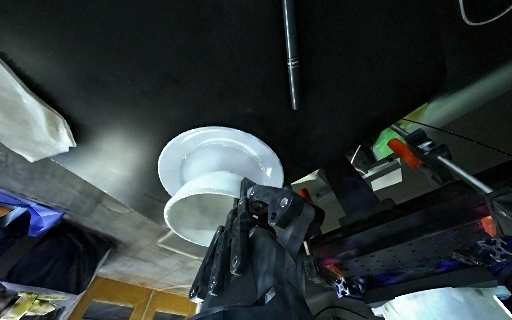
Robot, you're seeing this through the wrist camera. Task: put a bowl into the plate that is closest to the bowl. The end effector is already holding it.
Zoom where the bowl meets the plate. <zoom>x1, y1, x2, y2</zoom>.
<zoom>100, 60, 330, 290</zoom>
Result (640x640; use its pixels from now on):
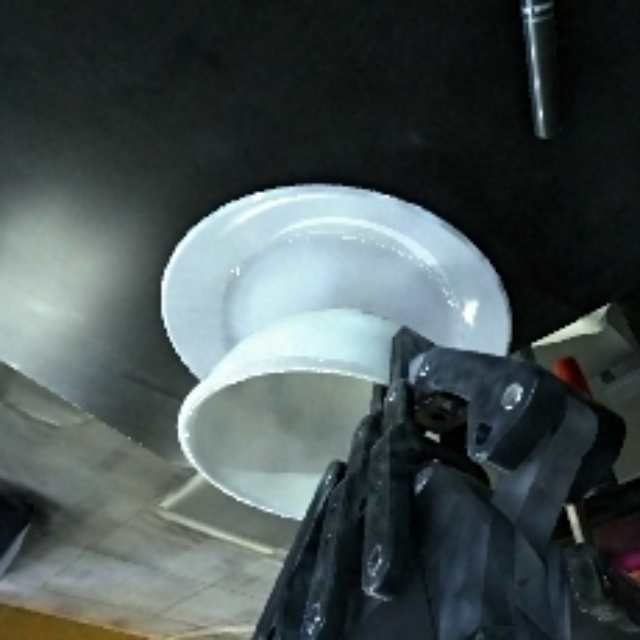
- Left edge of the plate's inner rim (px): (172, 316)

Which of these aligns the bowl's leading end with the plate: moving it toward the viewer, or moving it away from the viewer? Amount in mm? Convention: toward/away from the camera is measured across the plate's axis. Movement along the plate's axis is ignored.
Hard to tell from this view: somewhere between 5.0 mm toward and 5.0 mm away. A closer look or another angle would help.
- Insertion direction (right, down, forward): [-0.02, -0.61, 0.79]
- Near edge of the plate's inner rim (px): (365, 203)
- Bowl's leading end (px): (352, 355)
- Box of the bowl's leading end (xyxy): [287, 307, 417, 395]
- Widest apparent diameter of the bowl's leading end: 131 px
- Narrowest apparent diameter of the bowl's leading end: 87 px
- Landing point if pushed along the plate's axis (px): (353, 347)
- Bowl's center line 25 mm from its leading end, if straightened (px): (346, 391)
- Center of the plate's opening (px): (342, 342)

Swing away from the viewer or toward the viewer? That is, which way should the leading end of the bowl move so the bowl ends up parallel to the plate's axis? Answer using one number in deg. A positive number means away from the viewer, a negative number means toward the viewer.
1
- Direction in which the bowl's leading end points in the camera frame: [0.02, -0.62, 0.79]
